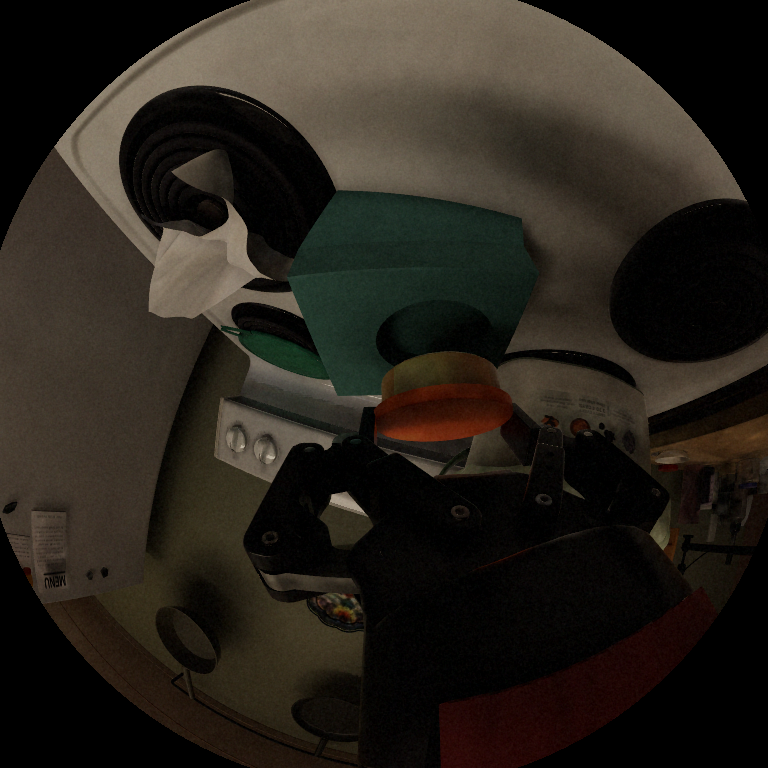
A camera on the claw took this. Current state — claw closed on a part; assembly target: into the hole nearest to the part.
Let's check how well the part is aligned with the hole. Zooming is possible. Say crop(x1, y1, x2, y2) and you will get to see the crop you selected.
crop(330, 240, 560, 470)
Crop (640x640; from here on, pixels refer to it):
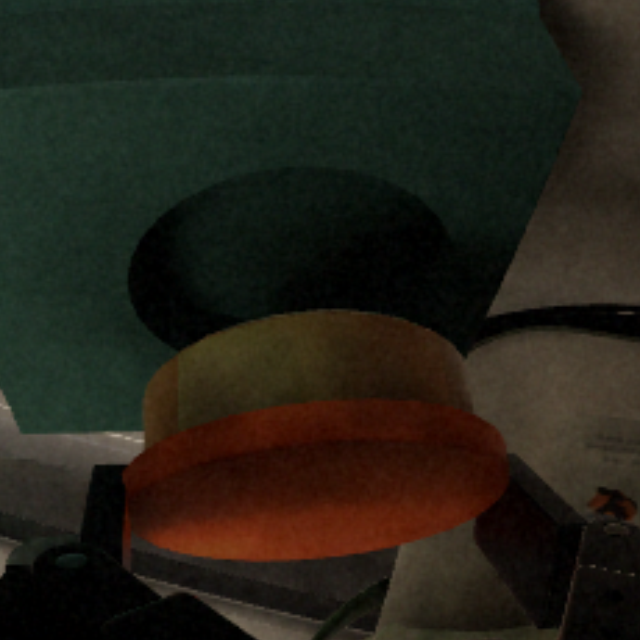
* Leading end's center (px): [305, 390]
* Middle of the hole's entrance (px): [292, 286]
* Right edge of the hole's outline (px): [453, 270]
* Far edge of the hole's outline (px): [302, 372]
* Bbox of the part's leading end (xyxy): [145, 305, 459, 449]
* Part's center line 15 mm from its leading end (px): [311, 456]
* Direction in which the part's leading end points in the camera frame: [-0.01, -0.90, 0.43]
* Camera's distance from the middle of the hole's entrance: 16.9 cm
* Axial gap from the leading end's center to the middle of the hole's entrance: 20.2 mm
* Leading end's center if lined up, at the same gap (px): [301, 366]
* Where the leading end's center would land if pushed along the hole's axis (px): [296, 313]
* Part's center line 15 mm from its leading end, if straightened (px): [310, 454]
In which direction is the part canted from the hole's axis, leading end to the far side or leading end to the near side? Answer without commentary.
Near side
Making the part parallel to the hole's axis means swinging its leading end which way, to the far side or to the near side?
Far side
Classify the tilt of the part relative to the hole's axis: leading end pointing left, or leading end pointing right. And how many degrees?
1 deg left
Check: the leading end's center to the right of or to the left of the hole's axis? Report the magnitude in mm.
0.3 mm right
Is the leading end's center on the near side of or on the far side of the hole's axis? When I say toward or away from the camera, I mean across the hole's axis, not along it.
Far side
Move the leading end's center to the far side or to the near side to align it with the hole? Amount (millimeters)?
10.0 mm to the near side
